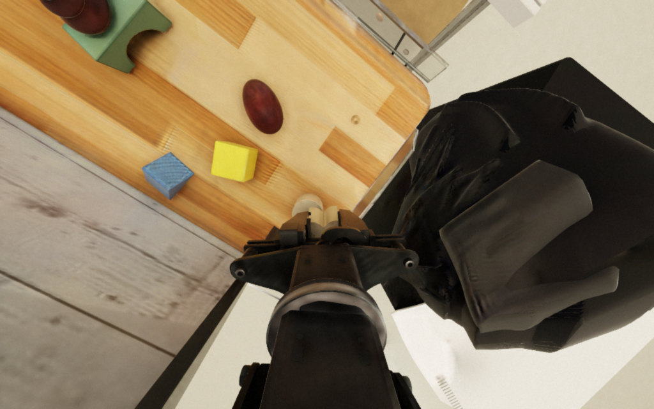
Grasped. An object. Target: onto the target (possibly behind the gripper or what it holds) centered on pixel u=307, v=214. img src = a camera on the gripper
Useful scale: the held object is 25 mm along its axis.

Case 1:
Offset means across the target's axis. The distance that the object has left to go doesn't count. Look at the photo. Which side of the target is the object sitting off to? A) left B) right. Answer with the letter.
B
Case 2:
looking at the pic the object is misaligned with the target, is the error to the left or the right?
to the right
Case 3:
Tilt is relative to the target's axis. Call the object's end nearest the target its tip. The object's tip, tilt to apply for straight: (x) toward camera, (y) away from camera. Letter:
y
